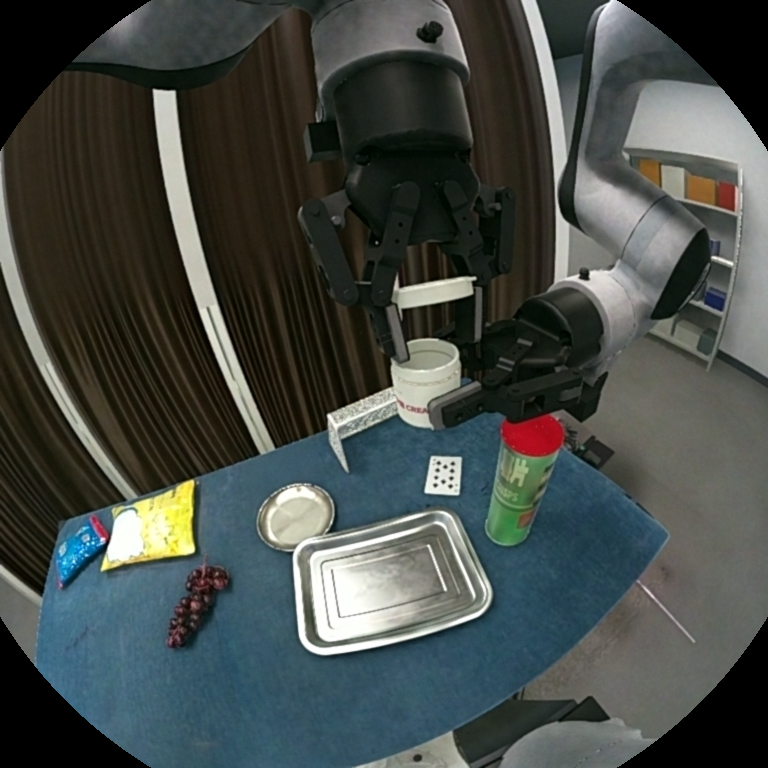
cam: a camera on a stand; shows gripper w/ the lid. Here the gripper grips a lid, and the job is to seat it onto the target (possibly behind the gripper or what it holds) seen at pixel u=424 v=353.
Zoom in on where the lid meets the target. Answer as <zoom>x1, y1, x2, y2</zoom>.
<zoom>350, 260, 520, 430</zoom>
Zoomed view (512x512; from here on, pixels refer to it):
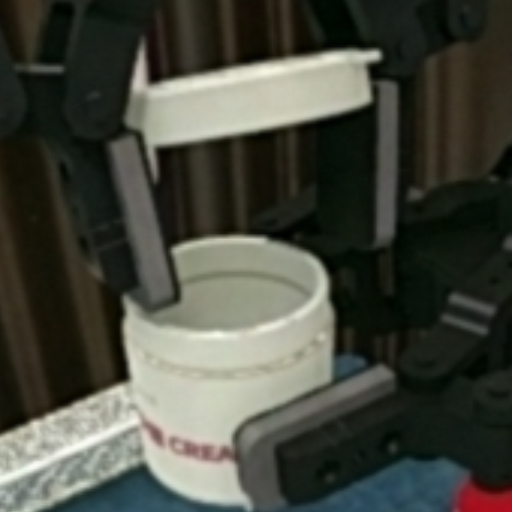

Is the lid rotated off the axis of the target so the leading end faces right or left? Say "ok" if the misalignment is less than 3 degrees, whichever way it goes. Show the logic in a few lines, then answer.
Leading end at [243, 121]
10 mm back along its center line: [233, 73]
If it were straight, that would be at [239, 74]
The difference has a component of 5.2 px left
At about 4.95 px/mm, that's 5.2 / 4.95 = 1.1 mm
Its top leans asin(1.1 / 10) = 6° that way, so its leading end points right
Final answer: right

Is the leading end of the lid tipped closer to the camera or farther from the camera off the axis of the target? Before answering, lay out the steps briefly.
If it were straight, the lid would be seen about 72° from end-on
It's seen about 85° from end-on
Its top leans 85 - 72 = 13° farther from the camera, so its leading end points closer to the camera
Final answer: closer

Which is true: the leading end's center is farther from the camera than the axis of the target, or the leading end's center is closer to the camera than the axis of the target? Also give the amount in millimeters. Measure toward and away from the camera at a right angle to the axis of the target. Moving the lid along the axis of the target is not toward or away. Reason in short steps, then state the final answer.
Leading end at [243, 121], target at [225, 280]
Gap along the axis ≈ 36.2 mm
Pushed straight on, it lands at [255, 276]
Its miss has a component of 1.9 px farther from the camera
Scale that way ≈ 2.11 px/mm
Offset = 1.9 / 2.11 = 0.9 mm
Final answer: farther, 0.9 mm
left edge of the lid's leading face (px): [117, 146]
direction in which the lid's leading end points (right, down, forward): [0.22, 0.93, 0.31]
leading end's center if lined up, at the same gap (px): [210, 125]
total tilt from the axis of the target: 15 degrees
